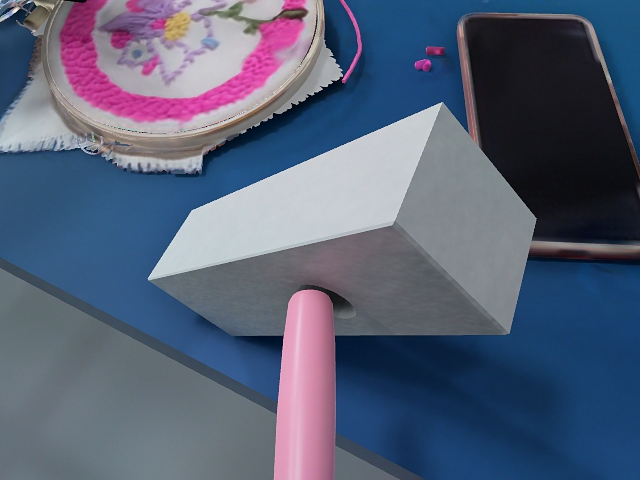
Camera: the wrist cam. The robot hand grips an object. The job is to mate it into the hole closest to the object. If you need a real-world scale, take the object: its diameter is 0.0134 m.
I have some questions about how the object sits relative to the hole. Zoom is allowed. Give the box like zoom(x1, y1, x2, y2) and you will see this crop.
zoom(100, 120, 460, 480)
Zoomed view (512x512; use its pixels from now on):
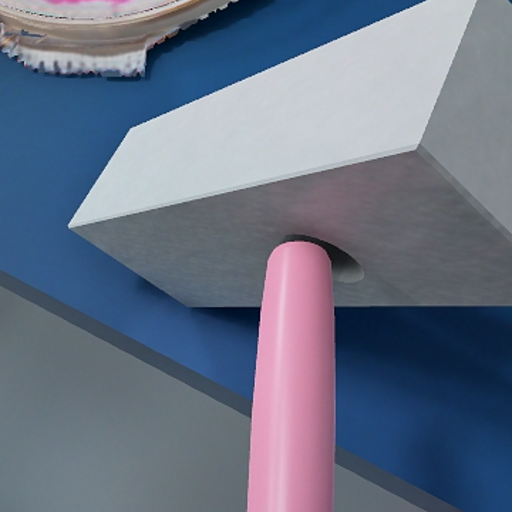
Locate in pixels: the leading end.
[299, 256]
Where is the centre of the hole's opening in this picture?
[321, 259]
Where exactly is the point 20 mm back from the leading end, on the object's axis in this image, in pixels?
[296, 357]
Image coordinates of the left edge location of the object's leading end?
[268, 251]
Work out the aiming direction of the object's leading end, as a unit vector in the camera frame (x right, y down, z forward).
[0.02, -0.79, 0.61]
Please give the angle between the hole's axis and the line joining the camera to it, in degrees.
68
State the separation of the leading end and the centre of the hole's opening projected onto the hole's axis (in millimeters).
4
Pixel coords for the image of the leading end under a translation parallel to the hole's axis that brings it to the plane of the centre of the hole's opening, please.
[308, 238]
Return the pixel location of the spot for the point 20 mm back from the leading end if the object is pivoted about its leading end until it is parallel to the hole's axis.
[255, 353]
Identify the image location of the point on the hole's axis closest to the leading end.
[313, 276]
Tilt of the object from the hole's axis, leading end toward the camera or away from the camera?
Away
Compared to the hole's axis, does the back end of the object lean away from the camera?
No
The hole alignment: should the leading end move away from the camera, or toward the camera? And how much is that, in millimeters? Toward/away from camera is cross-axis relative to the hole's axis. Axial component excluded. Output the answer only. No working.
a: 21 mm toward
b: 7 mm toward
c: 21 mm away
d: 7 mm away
d
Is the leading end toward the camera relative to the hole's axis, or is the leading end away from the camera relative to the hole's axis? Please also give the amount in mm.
7 mm toward
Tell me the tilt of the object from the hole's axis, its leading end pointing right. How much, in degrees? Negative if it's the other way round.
-19
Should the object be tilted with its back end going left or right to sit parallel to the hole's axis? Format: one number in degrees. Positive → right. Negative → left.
-19
